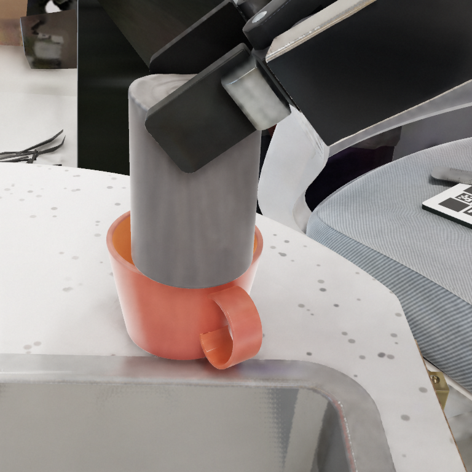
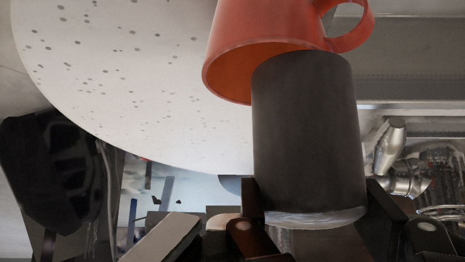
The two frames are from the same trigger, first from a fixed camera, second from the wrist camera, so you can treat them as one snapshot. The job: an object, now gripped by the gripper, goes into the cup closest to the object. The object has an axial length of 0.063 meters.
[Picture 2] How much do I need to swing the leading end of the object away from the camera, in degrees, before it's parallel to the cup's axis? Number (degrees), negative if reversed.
0.6
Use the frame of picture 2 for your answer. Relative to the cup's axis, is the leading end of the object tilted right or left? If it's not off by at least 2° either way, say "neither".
neither
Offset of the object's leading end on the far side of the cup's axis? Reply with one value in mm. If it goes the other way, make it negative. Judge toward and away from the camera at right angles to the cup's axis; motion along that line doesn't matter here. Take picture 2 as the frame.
0
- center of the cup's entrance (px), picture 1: (185, 236)
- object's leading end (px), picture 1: (192, 255)
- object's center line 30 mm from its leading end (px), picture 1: (194, 179)
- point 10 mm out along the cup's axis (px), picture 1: (186, 212)
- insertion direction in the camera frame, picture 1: [-0.06, 0.86, 0.51]
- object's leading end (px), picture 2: (300, 76)
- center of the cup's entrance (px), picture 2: (267, 78)
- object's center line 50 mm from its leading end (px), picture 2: (309, 189)
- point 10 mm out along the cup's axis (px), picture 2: (268, 98)
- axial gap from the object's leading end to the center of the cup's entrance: 0 mm
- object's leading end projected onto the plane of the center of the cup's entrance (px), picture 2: (300, 75)
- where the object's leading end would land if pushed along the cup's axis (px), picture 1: (192, 256)
